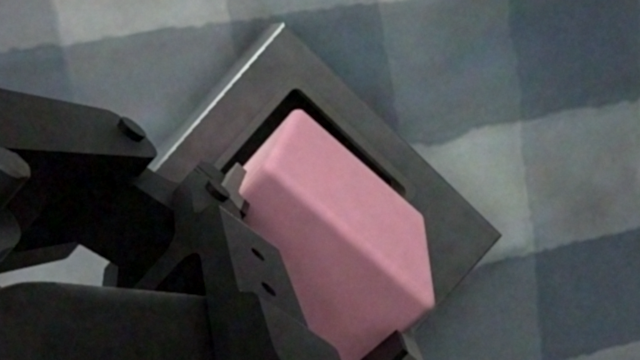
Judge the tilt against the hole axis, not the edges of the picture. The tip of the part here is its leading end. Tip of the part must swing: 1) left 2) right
1
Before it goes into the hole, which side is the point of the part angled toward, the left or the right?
It's angled toward the right.
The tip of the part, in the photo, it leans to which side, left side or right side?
right
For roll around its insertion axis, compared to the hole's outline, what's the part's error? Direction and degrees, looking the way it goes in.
Counterclockwise 3°
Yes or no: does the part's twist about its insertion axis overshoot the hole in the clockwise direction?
No
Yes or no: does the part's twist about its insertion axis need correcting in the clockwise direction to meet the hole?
Yes
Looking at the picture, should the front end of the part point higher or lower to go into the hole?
lower
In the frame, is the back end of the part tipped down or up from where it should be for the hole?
down
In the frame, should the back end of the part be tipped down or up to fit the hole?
up
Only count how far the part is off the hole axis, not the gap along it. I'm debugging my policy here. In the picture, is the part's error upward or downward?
Downward
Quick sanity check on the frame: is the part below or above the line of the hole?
Below
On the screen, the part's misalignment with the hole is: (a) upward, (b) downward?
(b) downward
